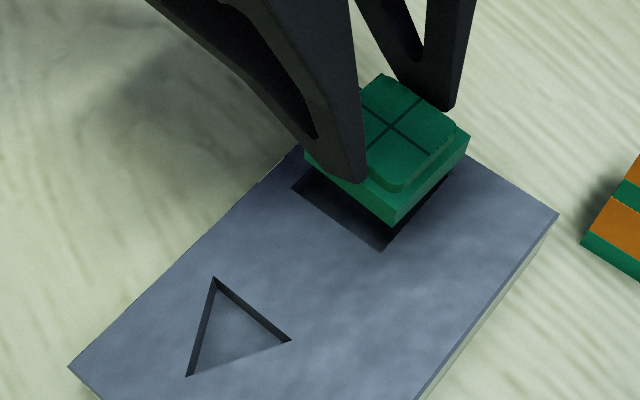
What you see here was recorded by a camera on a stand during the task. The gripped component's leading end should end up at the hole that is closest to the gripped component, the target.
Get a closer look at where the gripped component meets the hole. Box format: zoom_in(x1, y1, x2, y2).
zoom_in(230, 40, 520, 330)
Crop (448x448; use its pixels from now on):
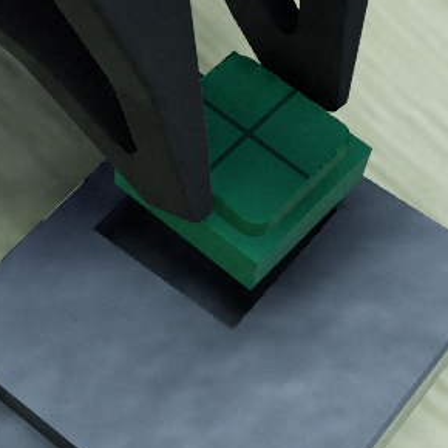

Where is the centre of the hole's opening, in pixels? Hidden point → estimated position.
[216, 219]

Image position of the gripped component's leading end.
[238, 180]

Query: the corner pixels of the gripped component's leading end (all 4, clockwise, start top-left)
[114, 183], [228, 82], [362, 178], [250, 291]

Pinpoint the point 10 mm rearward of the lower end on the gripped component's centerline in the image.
[245, 148]

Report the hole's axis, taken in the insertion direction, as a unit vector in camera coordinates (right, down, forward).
[0.00, 0.51, 0.86]

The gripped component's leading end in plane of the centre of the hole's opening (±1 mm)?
no

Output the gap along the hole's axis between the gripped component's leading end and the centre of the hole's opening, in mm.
9

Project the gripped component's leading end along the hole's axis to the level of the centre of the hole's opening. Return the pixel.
[235, 208]

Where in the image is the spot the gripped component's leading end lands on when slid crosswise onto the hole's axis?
[219, 191]

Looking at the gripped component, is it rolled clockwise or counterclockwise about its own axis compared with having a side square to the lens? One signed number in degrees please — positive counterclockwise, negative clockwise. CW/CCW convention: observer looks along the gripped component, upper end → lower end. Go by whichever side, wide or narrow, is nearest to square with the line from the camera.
-31

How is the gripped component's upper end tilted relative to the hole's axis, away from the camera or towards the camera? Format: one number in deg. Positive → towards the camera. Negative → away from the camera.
0

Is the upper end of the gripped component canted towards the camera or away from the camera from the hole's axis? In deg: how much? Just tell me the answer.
0 deg

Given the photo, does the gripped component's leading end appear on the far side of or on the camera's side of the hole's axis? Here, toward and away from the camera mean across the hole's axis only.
far side

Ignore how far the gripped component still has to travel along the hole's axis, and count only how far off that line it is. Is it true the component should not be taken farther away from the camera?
Yes

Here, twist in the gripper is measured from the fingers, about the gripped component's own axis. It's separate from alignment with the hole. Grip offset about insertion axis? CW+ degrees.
-4°

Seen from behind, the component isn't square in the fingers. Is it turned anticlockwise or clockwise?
anticlockwise

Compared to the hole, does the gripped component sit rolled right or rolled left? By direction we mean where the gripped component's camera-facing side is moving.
left

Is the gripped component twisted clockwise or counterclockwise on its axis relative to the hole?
clockwise

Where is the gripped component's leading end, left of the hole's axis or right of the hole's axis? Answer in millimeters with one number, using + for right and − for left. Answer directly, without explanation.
3

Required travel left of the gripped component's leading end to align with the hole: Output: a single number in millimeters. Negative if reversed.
3
